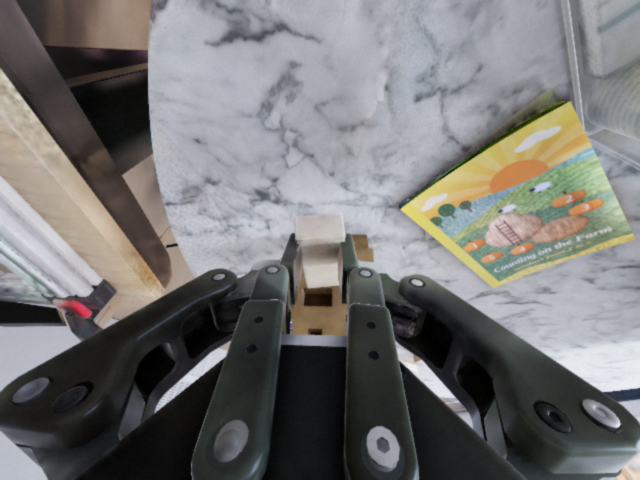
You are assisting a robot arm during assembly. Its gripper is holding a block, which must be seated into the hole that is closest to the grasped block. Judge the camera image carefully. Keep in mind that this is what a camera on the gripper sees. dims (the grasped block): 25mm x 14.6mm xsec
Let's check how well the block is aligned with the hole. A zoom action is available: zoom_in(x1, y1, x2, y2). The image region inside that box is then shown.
zoom_in(280, 210, 390, 320)
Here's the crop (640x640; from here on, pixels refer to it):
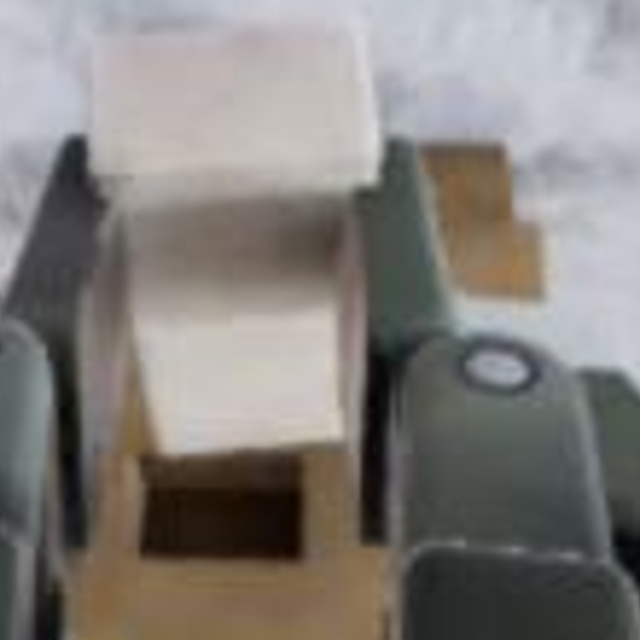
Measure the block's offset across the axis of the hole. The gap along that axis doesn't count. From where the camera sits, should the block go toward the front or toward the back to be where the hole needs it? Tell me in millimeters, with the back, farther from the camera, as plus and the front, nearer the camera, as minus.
-7.2 mm
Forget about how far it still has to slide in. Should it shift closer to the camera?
Yes
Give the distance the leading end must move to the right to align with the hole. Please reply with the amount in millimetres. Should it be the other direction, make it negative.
-7.9
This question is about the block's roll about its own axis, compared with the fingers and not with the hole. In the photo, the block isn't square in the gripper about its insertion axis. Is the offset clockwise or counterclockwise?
Counterclockwise
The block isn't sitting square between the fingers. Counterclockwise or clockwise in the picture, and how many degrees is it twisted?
Counterclockwise, 7°
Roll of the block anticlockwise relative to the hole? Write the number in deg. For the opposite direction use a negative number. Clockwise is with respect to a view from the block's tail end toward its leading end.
8
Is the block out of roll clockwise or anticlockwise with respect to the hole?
anticlockwise
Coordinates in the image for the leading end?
(248, 397)
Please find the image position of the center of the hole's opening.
(213, 504)
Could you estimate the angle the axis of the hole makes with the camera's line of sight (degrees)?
16°
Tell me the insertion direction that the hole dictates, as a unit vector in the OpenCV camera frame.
[0.06, 0.49, 0.87]
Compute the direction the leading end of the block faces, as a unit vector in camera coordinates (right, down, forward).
[0.03, 0.49, 0.87]
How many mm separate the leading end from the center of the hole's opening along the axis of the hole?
Hard to tell from this far: probably 9 to 31 mm. A closer look would settle it.
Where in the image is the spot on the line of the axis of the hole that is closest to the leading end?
(201, 460)
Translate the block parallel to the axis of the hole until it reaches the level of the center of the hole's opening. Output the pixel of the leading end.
(256, 446)
